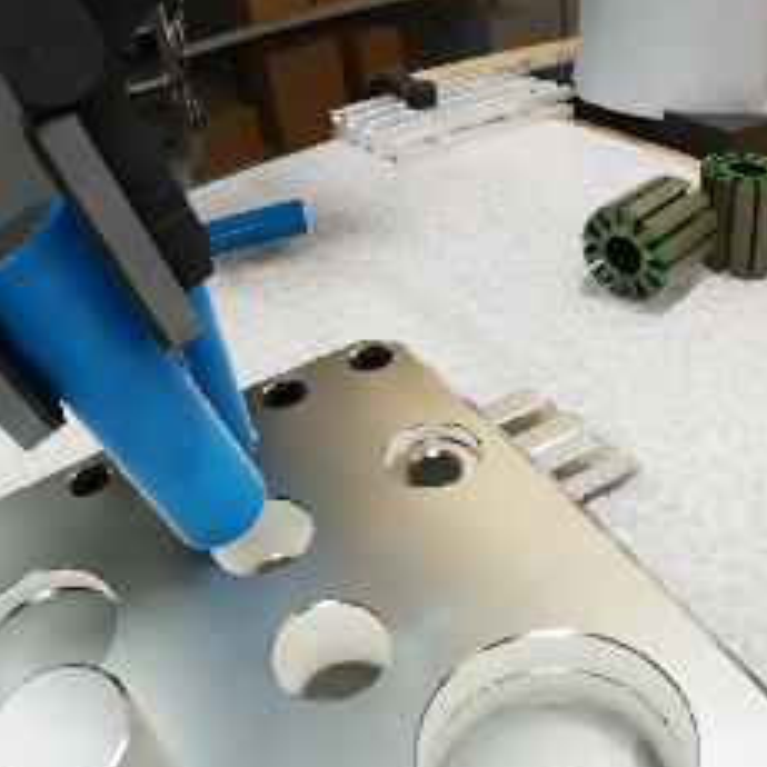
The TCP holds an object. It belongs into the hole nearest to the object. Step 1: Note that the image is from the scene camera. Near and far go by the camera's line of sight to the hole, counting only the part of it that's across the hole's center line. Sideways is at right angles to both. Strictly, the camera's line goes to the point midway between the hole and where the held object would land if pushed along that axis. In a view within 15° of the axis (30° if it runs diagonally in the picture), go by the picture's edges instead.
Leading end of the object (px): (223, 509)
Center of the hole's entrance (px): (261, 534)
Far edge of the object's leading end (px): (212, 479)
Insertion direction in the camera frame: [0.15, 0.72, 0.68]
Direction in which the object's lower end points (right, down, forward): [0.36, 0.60, 0.72]
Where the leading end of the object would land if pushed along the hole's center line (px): (228, 522)
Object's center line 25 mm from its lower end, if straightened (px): (183, 399)
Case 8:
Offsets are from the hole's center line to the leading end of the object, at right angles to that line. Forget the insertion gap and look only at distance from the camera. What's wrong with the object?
Too far from the camera.
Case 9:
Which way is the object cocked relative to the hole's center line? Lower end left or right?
Right
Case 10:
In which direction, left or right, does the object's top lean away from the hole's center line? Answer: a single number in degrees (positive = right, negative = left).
-14
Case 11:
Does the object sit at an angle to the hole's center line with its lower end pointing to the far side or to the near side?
Far side
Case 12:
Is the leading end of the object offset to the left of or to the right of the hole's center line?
Left
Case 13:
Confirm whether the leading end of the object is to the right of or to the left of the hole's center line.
Left
